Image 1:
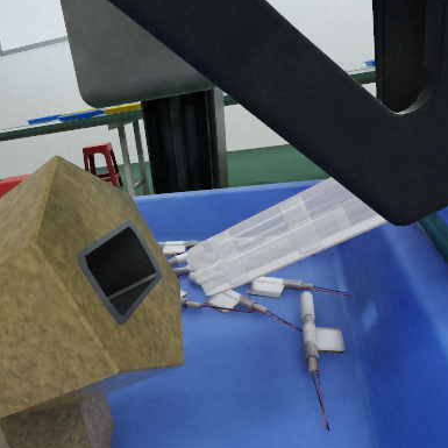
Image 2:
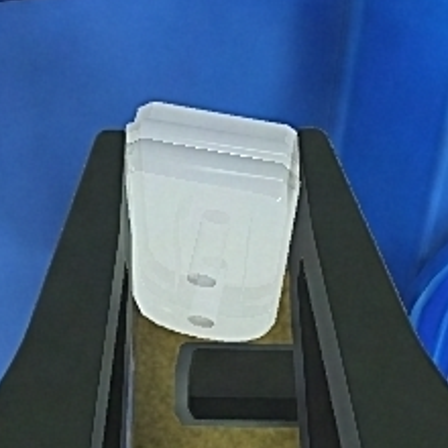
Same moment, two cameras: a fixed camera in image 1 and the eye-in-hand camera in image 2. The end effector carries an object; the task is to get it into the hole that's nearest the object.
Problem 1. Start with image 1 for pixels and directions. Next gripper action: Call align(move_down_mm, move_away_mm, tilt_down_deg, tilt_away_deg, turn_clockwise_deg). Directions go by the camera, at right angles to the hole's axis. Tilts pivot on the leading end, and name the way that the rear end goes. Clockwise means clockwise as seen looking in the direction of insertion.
align(-7.6, -10.7, -1, -4, -12)
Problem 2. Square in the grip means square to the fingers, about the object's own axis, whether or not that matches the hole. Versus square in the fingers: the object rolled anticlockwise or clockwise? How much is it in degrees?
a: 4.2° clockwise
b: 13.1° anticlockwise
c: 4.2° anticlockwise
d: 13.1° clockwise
d
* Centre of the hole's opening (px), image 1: [126, 266]
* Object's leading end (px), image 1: [195, 274]
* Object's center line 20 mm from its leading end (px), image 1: [289, 230]
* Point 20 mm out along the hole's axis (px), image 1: [218, 217]
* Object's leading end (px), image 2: [207, 311]
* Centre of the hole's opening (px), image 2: [261, 384]
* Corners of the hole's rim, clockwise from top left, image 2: [188, 347], [332, 350], [336, 420], [187, 419]
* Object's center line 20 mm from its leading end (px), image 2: [209, 254]
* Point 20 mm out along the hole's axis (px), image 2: [278, 342]
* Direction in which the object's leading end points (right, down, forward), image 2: [-0.01, 0.67, 0.74]
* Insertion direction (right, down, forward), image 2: [-0.07, 0.65, 0.76]
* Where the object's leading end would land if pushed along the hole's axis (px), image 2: [203, 329]
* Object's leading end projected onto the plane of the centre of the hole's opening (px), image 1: [163, 290]
